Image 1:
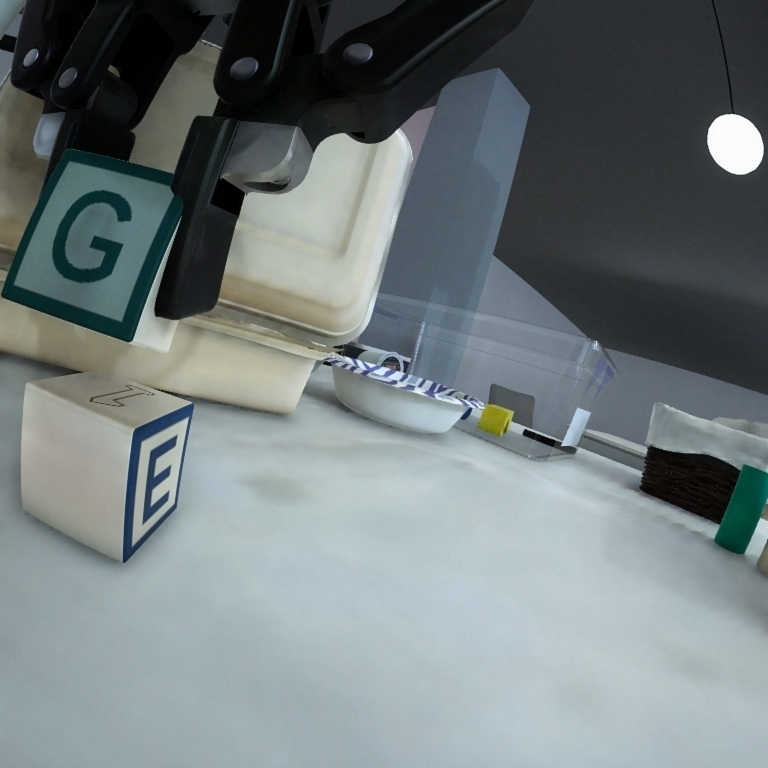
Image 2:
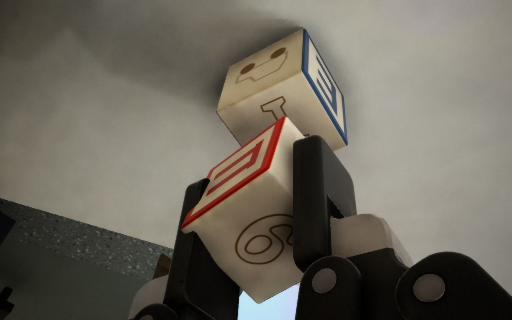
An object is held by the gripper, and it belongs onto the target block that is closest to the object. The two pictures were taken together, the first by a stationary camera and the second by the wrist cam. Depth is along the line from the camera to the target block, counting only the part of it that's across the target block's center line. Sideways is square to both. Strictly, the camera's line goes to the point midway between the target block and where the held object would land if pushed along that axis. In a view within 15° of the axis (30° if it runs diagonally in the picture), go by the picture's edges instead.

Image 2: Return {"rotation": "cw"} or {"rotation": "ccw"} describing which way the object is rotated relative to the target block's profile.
{"rotation": "ccw"}
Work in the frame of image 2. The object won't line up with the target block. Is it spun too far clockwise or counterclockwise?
It's spun 11.7° too far counterclockwise.
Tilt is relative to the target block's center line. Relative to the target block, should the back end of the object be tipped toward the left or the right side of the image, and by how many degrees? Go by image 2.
Toward the right side, 5.1 degrees
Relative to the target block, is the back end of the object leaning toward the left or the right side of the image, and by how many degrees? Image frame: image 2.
Toward the left side, 5.1 degrees
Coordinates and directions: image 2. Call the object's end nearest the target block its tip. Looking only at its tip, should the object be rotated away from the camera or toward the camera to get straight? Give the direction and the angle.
Toward the camera, 8.3°
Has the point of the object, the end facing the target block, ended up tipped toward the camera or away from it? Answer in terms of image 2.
Away from it
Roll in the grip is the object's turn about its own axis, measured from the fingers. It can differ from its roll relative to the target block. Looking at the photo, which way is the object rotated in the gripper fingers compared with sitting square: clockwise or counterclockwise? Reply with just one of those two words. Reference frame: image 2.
counterclockwise
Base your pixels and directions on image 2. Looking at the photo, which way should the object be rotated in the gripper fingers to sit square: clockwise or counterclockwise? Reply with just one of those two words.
clockwise
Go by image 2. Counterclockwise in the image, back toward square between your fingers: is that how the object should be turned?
No
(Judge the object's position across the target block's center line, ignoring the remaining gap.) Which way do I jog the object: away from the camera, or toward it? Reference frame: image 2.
toward
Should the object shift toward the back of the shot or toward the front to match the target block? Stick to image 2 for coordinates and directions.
Toward the front
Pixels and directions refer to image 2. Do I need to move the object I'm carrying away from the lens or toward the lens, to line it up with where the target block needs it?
I need to move it toward the lens.
